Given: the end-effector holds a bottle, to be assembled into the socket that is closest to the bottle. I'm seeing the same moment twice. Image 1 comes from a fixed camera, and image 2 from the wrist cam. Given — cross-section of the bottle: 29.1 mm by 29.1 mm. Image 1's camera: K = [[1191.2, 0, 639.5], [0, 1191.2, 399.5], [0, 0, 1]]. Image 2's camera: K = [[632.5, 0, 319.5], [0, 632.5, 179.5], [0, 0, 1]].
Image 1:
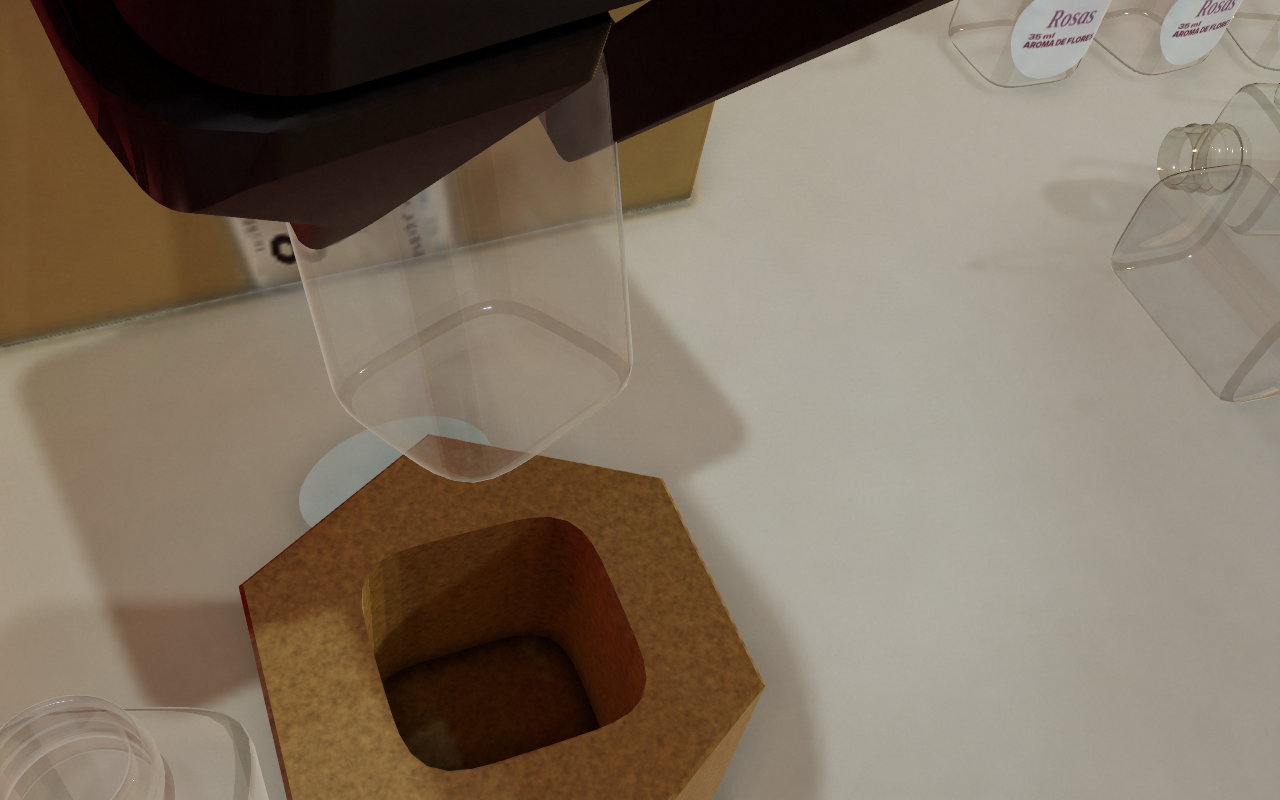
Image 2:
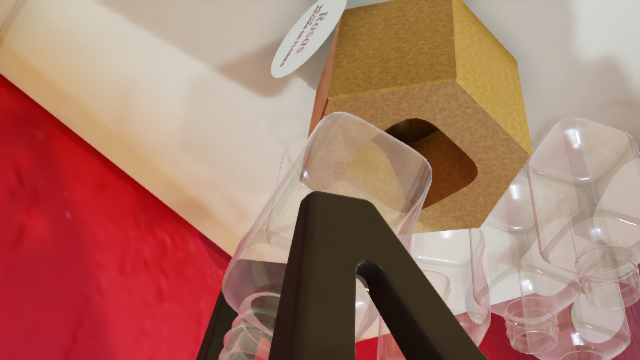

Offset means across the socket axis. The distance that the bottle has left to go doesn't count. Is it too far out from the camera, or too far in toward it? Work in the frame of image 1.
Too far out from the camera, 21.0 mm.
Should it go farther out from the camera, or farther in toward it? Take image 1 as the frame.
Farther in toward the camera, 21.0 mm.
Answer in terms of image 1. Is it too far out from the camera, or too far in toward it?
Too far out from the camera, 21.0 mm.
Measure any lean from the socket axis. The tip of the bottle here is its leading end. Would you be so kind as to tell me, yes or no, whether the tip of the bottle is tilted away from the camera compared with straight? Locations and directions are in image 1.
No
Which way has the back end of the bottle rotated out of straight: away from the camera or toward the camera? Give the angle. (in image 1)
Away from the camera, 11°
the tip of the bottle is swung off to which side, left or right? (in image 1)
right
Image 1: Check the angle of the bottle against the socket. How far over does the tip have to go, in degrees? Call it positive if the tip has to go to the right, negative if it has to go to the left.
-11°
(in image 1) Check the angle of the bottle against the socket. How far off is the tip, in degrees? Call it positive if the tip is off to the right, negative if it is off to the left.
+11°
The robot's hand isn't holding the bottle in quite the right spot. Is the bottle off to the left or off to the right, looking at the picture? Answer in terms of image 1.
It's off to the left.
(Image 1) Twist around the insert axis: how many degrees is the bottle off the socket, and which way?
23°, counterclockwise
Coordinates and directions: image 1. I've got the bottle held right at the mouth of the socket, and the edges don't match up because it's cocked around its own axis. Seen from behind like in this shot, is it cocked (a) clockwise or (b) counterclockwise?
b
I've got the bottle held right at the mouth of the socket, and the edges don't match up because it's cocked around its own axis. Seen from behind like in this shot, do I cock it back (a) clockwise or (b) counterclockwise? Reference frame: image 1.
a
